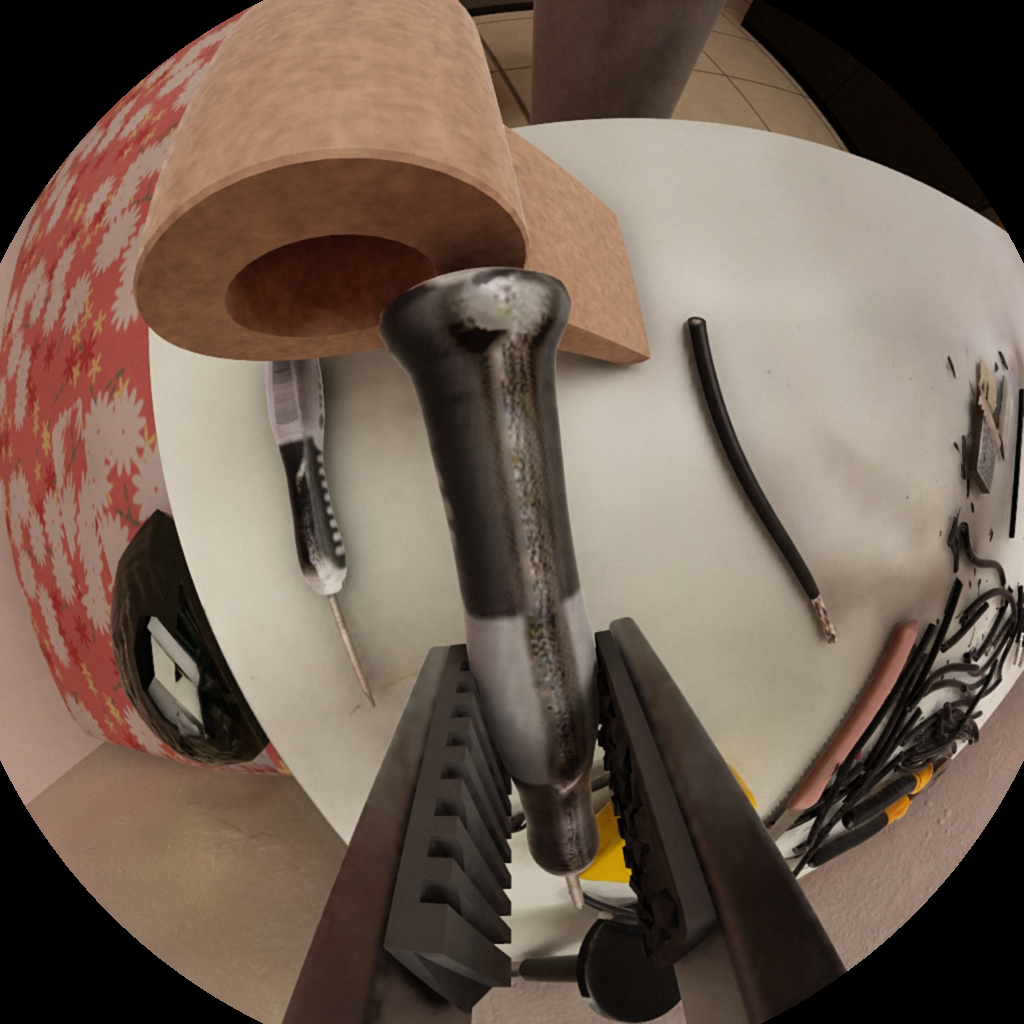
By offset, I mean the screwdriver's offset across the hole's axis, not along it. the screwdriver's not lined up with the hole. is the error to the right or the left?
to the right

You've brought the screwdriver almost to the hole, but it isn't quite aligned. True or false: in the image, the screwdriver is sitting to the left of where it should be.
False

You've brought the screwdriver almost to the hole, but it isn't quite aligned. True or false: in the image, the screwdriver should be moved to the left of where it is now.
True

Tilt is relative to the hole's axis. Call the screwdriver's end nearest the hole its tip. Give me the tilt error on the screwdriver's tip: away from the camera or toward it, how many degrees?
Toward the camera, 6°

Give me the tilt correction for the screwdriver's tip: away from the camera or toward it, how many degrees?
Away from the camera, 6°

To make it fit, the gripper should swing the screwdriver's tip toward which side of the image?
Right

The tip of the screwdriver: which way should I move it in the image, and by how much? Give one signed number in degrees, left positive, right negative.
-3°

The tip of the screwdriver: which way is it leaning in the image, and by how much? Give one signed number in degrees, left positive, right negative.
3°
